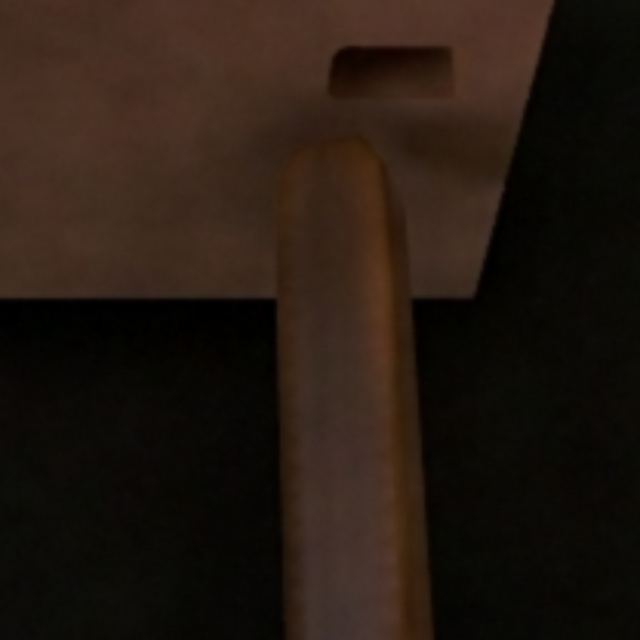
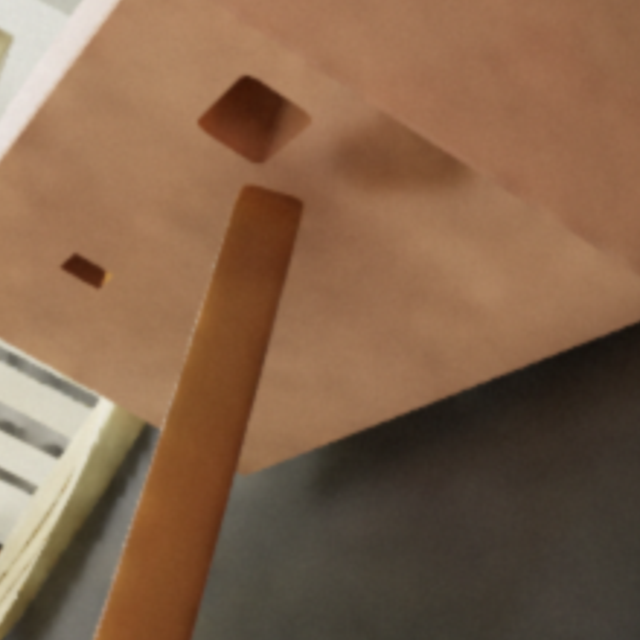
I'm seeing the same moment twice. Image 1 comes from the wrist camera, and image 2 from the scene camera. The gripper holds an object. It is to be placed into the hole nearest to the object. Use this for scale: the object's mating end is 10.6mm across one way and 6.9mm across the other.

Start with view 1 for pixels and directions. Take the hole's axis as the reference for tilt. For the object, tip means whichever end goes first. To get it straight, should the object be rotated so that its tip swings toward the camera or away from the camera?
Away from the camera
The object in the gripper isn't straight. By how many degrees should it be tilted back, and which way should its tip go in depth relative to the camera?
5°, tip away from the camera
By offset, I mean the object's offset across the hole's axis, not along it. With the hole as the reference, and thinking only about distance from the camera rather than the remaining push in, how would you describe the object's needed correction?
Closer to the camera
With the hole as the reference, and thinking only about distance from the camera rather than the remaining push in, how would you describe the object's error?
Further from the camera than the target
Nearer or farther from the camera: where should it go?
nearer
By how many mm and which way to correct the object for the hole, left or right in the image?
5.6 mm right
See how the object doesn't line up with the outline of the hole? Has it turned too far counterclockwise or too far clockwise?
counterclockwise
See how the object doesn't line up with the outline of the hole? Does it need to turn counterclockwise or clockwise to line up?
clockwise
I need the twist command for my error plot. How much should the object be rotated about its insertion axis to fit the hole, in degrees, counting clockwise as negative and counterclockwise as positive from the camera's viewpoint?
-23°
